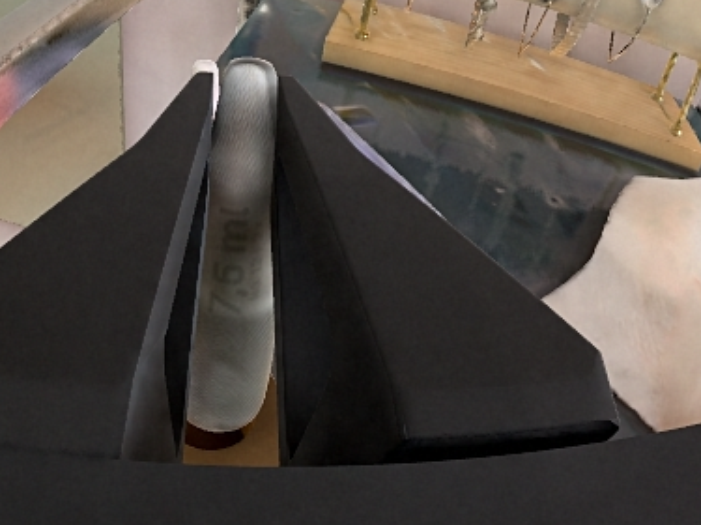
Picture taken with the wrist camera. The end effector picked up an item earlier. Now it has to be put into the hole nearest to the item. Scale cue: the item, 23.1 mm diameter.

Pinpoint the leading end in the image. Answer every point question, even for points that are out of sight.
(218,401)
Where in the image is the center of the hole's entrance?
(209,408)
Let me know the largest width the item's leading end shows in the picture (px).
83
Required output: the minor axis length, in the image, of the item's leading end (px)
64
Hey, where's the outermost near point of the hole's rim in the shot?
(205,450)
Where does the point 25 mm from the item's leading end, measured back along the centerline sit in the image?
(224,334)
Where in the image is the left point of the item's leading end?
(176,397)
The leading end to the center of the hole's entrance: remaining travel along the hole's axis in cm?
0.5 cm
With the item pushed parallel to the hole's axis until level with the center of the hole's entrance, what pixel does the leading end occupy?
(217,411)
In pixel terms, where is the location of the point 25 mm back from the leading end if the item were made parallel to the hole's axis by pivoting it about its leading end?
(223,345)
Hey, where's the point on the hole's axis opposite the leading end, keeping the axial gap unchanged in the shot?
(210,399)
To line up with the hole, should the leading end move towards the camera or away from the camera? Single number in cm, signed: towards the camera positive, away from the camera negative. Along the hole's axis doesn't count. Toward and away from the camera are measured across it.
-0.1
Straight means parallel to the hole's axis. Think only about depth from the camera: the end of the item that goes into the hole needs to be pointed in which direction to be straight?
Away from the camera
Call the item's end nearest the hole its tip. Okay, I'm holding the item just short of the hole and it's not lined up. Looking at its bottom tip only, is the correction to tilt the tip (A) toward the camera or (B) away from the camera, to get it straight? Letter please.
B
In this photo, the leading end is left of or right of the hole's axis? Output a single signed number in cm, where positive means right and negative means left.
+0.2
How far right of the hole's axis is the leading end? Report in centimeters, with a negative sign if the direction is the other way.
+0.2
